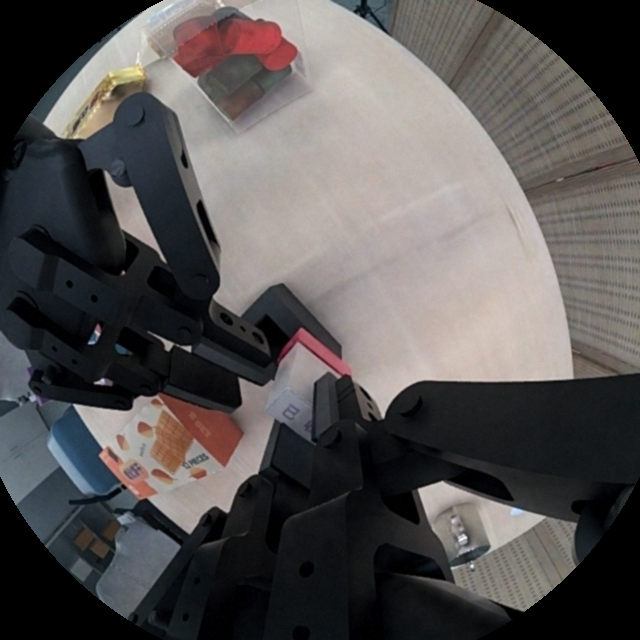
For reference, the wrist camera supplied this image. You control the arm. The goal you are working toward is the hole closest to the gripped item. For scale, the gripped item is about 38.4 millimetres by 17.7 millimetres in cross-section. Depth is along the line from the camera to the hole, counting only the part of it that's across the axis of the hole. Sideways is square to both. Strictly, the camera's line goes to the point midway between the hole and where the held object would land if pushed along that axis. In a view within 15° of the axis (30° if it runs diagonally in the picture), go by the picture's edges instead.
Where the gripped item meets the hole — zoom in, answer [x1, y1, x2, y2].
[180, 170, 410, 400]
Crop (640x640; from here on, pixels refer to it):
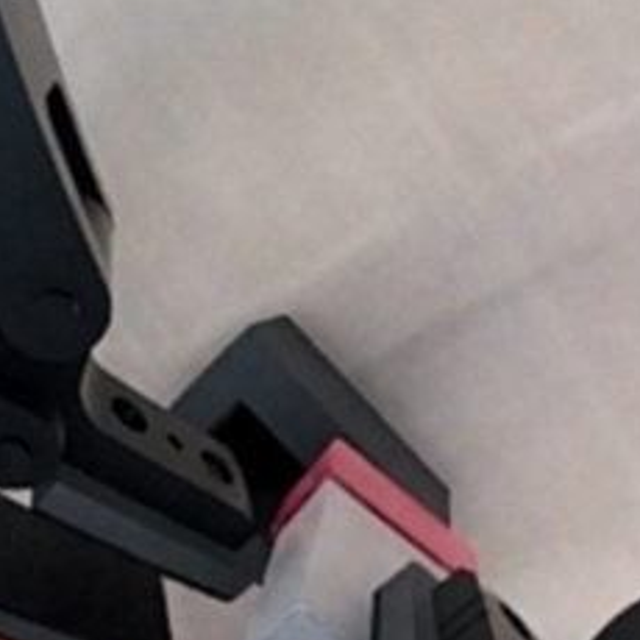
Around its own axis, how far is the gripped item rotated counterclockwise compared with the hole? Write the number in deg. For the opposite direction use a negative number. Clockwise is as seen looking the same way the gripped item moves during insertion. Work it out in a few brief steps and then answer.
Across its leading end, its midline runs from (310, 468) to (449, 578)
Matched to the hole, that would run from (318, 461) to (441, 585)
So it's rolled about 7° counterclockwise
Answer: 7
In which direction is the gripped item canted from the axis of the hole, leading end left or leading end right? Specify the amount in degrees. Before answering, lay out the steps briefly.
Leading end at (381, 525)
20 mm back along its center line: (379, 565)
If it were straight, that would be at (372, 564)
The difference has a component of 6.7 px right
At about 5.42 px/mm, that's 6.7 / 5.42 = 1.2 mm
Its rear end leans asin(1.2 / 20) = 3° that way, so its leading end points left
Answer: Left, 3°
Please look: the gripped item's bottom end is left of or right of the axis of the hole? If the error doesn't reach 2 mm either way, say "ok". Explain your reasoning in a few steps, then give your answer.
Leading end at (381, 525), hole at (269, 489)
Gap along the axis ≈ 17.2 mm
Pushed straight in, it lands at (387, 499)
Its miss has a component of 110.3 px right
Scale that way ≈ 4.23 px/mm
Offset = 110.3 / 4.23 = 26.1 mm
Answer: Right
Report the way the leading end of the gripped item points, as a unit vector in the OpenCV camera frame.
[0.01, -0.21, 0.98]
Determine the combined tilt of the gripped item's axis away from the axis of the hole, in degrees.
4°
